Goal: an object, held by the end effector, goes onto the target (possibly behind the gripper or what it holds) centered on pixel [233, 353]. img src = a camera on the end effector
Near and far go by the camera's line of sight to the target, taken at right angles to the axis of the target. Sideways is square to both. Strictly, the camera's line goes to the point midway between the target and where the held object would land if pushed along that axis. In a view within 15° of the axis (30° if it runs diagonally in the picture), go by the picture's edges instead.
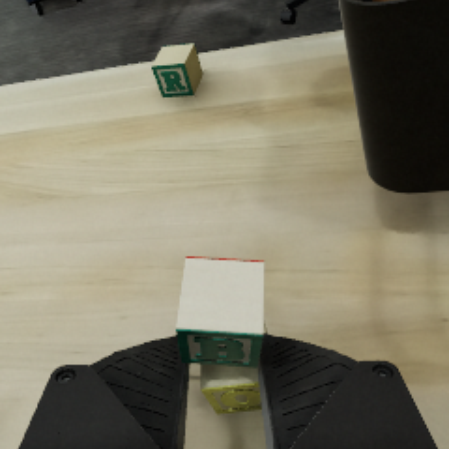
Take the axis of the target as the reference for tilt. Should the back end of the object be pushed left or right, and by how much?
Left, 10°
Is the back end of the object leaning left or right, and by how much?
Right, 10°
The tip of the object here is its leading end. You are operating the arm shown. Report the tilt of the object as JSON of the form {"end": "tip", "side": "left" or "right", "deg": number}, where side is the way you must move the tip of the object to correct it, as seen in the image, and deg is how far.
{"end": "tip", "side": "right", "deg": 10}
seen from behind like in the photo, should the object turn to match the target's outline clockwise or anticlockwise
anticlockwise
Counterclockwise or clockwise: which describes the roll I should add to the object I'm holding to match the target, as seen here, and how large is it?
Counterclockwise, 6°.
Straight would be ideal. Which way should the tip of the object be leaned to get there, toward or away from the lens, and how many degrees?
Toward the lens, 9°
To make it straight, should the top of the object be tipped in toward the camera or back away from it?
It should be tipped 9 degrees back away from the camera.
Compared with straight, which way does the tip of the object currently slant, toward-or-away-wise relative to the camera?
Away from the camera
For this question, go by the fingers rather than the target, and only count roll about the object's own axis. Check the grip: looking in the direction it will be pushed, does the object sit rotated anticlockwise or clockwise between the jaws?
It sits rotated clockwise between the jaws.
